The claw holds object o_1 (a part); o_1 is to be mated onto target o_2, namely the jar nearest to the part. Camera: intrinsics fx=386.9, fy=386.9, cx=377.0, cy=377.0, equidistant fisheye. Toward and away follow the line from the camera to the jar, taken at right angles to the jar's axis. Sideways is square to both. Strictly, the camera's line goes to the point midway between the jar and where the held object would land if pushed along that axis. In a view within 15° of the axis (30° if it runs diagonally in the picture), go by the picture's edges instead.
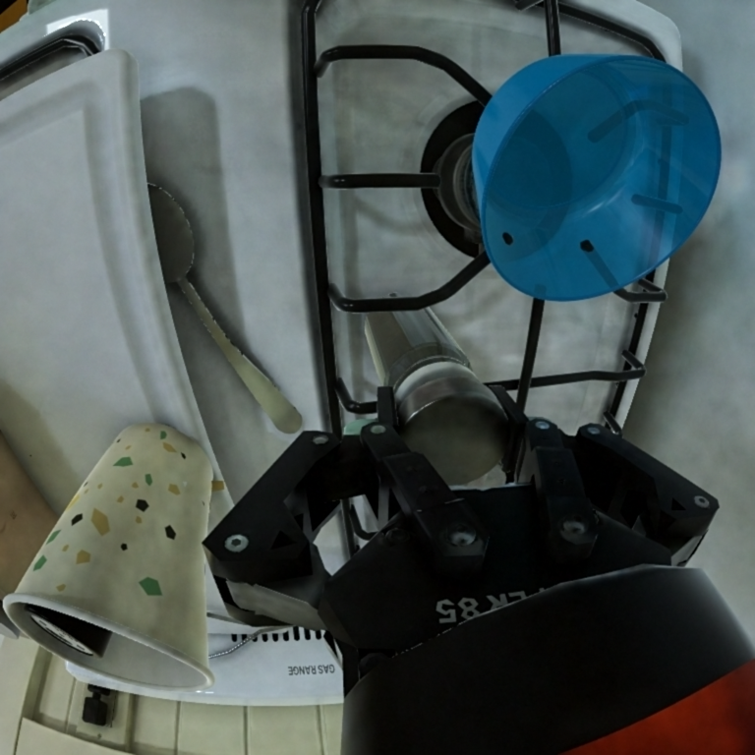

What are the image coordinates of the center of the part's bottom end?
(448, 424)

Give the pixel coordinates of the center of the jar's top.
(441, 409)

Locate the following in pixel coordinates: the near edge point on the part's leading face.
(427, 381)

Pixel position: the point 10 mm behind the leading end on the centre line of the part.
(453, 439)

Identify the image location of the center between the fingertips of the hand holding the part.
(438, 404)

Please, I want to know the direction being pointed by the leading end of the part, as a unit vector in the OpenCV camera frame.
[-0.03, -0.46, 0.89]

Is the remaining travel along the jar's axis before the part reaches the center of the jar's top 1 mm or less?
No

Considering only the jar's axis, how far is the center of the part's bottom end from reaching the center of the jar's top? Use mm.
10 mm

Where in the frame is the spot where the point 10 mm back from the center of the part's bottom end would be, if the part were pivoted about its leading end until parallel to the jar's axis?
(455, 440)

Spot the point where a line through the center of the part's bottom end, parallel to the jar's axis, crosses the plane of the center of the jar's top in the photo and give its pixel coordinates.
(441, 409)

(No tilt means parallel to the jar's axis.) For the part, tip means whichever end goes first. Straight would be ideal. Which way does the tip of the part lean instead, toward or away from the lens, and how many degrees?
Away from the lens, 6°

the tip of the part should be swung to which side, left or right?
left
